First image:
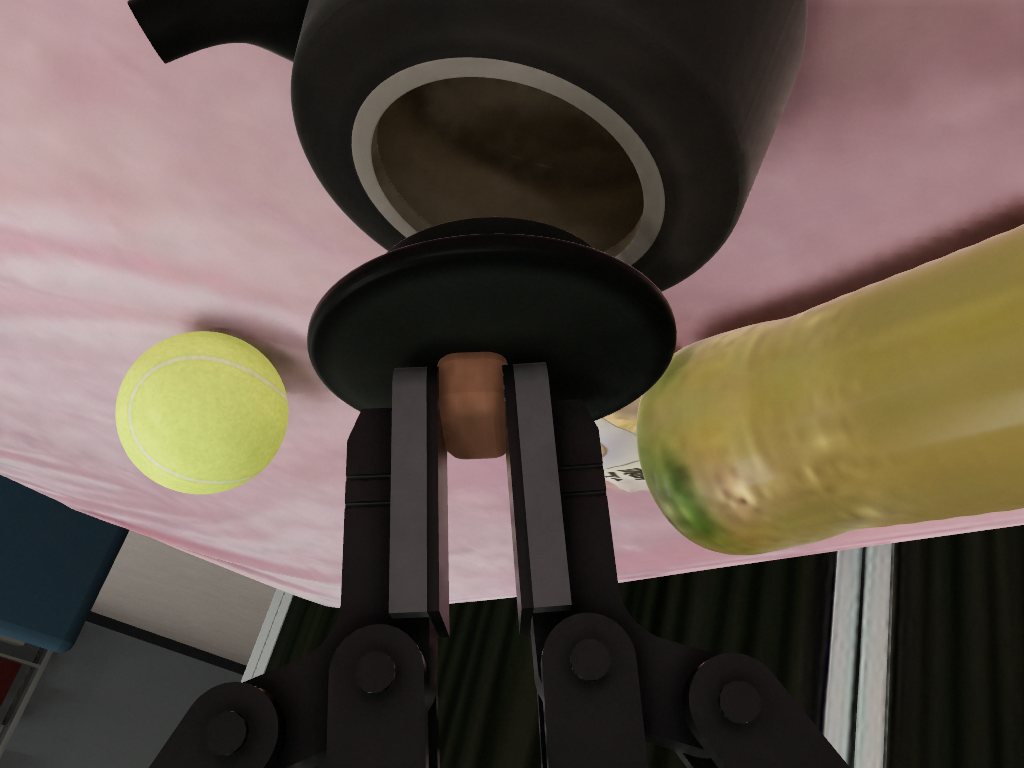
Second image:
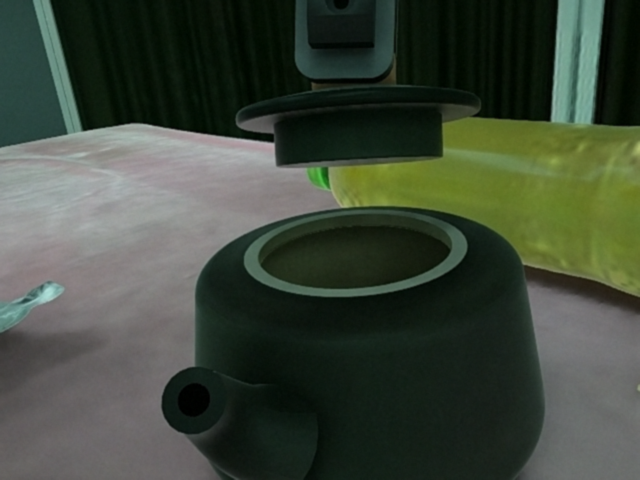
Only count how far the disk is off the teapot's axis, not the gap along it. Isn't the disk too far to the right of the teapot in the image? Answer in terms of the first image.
Yes
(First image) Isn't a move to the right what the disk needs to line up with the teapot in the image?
No
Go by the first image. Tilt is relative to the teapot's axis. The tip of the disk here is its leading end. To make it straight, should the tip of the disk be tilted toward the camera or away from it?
The tip should be tilted 3° toward the camera.
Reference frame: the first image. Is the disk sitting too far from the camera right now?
Yes
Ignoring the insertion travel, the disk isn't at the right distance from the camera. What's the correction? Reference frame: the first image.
Bring it closer to the camera.
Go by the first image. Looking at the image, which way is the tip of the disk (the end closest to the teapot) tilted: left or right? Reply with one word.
left
